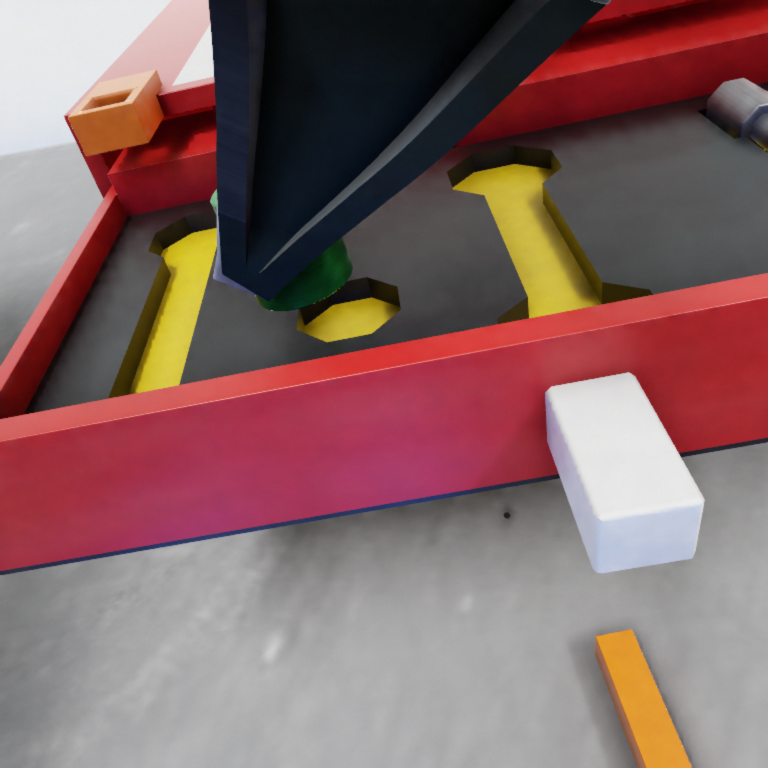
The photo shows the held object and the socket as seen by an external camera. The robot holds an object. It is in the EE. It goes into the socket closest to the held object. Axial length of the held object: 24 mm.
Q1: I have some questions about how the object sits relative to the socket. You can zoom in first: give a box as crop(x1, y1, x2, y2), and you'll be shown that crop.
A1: crop(150, 190, 430, 470)
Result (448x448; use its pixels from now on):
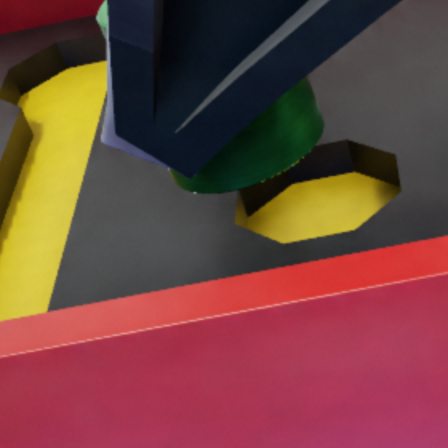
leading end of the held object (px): (248, 148)
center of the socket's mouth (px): (316, 188)
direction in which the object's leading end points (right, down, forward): [0.29, 0.76, 0.58]
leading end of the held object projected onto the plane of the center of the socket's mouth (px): (268, 215)
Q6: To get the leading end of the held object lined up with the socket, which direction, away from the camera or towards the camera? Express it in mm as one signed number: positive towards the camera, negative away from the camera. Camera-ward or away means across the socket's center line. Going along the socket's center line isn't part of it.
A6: -3.4
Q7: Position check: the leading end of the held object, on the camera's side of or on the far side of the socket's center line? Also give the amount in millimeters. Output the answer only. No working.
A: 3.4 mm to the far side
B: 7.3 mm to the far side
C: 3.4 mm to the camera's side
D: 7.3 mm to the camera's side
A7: C
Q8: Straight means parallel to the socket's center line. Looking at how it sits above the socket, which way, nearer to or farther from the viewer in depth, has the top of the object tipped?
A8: Away from the viewer
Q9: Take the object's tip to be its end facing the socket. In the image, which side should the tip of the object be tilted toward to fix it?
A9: Left
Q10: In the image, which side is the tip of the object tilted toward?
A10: Right
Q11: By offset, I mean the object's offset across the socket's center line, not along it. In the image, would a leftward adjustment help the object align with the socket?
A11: No
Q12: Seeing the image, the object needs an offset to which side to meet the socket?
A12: The right
